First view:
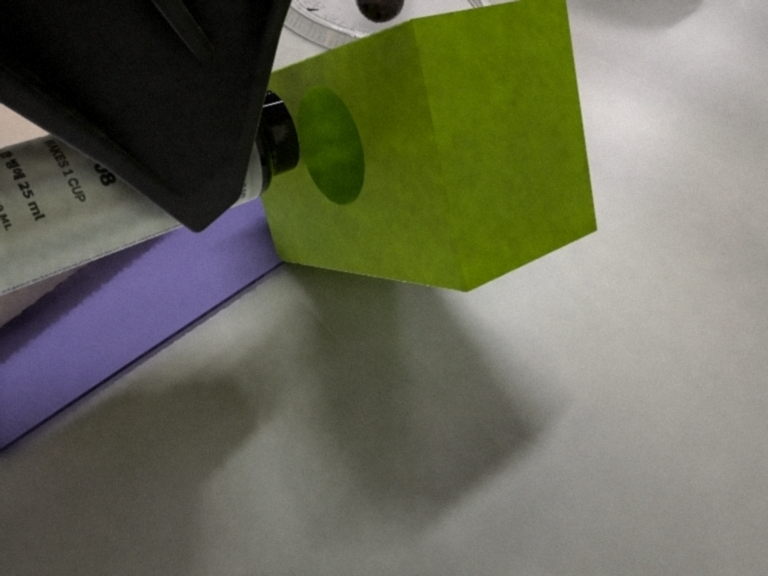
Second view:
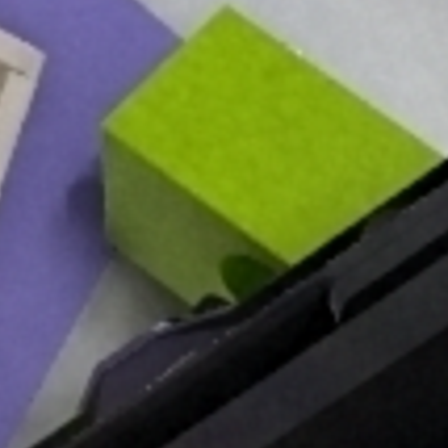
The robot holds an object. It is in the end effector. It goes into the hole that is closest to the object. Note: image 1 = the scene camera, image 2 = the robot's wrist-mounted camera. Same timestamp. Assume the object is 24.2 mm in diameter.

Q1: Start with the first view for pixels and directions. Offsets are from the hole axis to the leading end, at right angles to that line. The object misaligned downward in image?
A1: No
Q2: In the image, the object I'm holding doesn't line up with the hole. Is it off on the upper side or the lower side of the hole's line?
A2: upper
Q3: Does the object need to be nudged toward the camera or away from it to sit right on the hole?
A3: Toward it
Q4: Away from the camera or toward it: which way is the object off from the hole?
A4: away
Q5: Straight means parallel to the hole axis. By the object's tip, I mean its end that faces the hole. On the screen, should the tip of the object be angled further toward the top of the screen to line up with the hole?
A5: No
